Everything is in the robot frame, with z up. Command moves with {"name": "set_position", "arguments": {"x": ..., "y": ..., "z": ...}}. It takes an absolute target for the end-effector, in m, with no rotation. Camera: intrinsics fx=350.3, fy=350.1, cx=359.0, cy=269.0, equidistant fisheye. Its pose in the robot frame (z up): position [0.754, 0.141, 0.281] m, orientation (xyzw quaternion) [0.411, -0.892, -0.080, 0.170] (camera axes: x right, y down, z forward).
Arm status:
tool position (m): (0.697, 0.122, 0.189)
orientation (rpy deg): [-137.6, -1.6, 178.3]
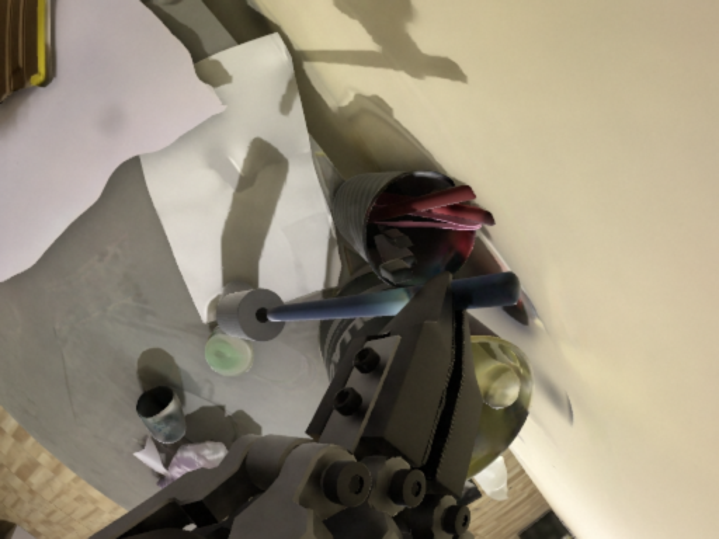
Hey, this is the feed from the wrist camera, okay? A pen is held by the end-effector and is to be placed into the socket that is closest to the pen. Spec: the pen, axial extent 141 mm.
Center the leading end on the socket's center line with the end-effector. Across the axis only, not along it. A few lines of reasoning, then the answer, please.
Now at (0.697, 0.122, 0.189)
Move by (-0.002, -0.001, 0.000)
x: 0.697 - 0.002 = 0.695
y: 0.122 - 0.001 = 0.121
z: 0.189 + 0.000 = 0.189
So: {"name": "set_position", "arguments": {"x": 0.695, "y": 0.121, "z": 0.189}}
